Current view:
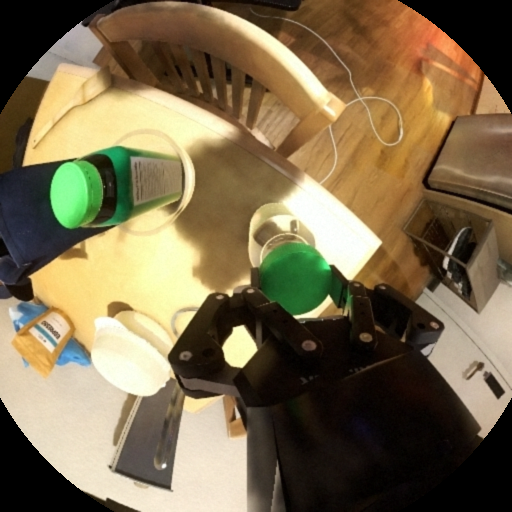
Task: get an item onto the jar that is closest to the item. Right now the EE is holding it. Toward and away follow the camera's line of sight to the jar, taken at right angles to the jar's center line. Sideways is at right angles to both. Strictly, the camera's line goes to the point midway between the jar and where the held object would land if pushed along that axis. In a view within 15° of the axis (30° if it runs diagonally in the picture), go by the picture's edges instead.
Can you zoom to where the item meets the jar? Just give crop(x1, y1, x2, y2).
crop(240, 200, 360, 320)
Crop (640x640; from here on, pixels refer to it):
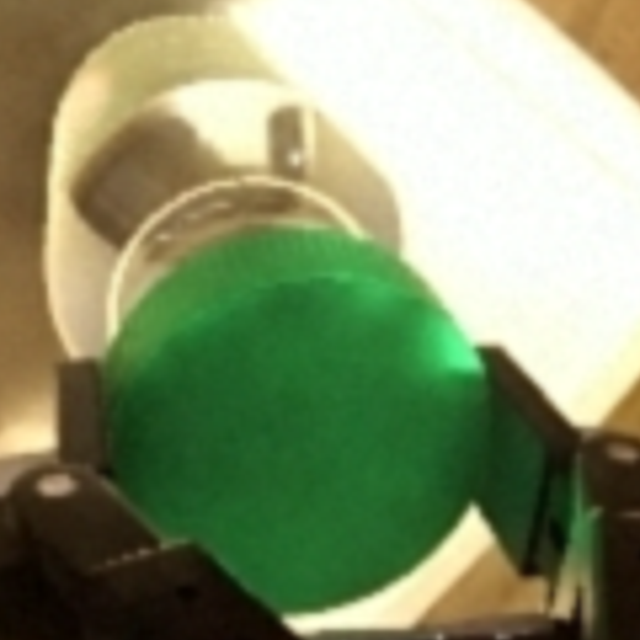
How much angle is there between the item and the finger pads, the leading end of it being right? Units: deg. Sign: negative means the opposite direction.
-1
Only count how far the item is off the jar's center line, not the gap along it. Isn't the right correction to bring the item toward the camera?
No
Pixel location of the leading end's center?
(284, 406)
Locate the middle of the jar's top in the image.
(250, 319)
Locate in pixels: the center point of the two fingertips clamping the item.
(277, 397)
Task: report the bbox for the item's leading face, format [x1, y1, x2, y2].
[95, 228, 462, 558]
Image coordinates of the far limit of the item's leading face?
(332, 545)
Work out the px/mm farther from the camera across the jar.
4.7
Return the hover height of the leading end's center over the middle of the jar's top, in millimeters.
40.4
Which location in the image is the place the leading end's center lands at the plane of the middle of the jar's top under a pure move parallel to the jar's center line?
(246, 304)
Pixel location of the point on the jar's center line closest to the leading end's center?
(288, 423)
